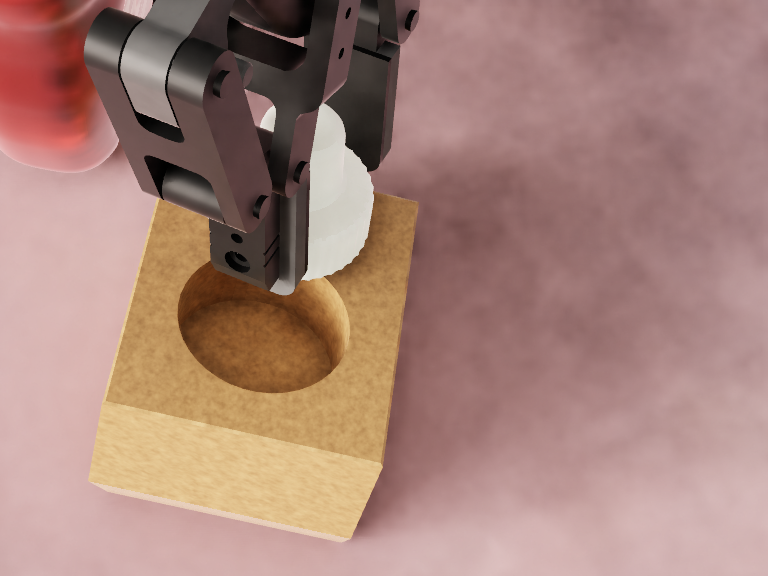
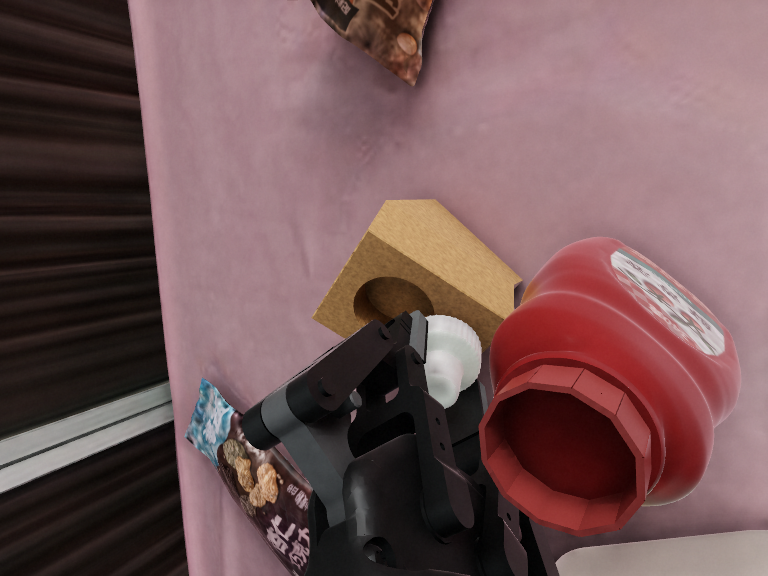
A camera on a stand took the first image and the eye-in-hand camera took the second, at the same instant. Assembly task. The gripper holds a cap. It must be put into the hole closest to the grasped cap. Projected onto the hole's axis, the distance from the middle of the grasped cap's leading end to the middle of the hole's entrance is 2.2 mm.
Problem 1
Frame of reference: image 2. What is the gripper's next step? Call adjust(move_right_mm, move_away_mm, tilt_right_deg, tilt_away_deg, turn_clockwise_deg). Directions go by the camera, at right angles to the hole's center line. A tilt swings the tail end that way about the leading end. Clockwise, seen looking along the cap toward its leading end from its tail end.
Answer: adjust(-27.5, -10.9, -3, 4, 0)
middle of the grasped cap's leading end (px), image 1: (288, 220)
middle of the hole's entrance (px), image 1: (264, 319)
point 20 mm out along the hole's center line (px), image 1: (279, 269)
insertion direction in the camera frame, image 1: [-0.23, 0.59, 0.78]
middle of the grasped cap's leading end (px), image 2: (440, 347)
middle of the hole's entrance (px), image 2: (393, 312)
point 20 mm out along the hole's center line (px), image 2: (383, 337)
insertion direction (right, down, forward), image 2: [0.24, -0.53, 0.81]
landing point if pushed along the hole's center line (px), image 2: (441, 344)
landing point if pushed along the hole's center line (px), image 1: (286, 226)
